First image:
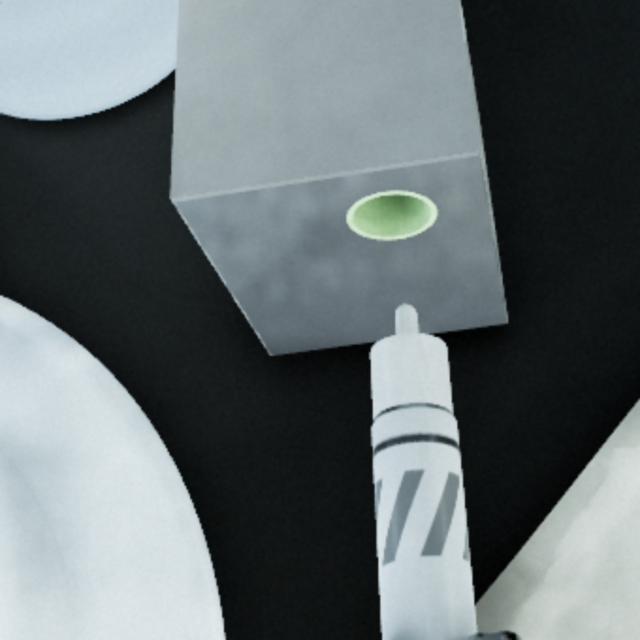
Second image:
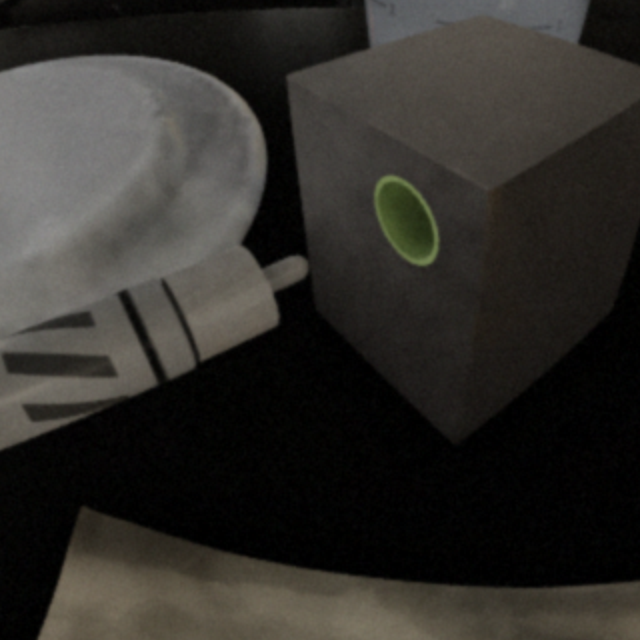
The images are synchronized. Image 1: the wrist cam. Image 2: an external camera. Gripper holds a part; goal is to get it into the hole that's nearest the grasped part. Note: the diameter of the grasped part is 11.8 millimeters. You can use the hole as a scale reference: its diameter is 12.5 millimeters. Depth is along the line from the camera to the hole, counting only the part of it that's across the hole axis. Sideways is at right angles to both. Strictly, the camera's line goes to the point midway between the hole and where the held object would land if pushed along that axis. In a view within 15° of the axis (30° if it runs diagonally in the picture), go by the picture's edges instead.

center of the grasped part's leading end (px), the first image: (405, 305)
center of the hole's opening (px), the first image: (392, 216)
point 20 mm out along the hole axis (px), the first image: (401, 330)
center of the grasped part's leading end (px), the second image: (307, 263)
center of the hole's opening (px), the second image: (404, 221)
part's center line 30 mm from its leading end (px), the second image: (85, 360)
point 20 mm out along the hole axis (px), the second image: (287, 281)
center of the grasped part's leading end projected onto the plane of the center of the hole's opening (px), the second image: (410, 210)
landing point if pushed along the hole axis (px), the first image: (396, 206)
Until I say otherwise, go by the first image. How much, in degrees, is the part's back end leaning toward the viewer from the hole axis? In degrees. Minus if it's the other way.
1
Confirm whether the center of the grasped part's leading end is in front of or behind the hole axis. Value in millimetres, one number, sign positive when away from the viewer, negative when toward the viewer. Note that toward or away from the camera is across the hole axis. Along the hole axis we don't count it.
-3
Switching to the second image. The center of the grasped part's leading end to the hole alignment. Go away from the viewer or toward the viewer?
away
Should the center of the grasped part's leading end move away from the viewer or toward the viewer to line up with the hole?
away
